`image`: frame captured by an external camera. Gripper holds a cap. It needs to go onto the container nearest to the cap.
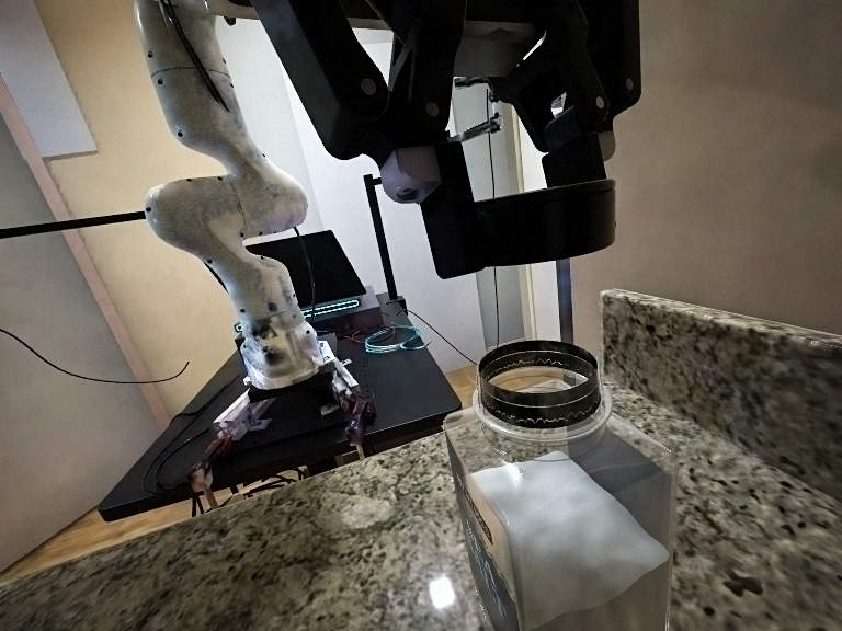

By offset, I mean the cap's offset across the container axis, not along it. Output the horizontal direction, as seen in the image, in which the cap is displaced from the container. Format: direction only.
right
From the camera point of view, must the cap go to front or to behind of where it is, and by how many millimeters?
To behind, 3 mm
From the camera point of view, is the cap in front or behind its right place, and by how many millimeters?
In front, 3 mm
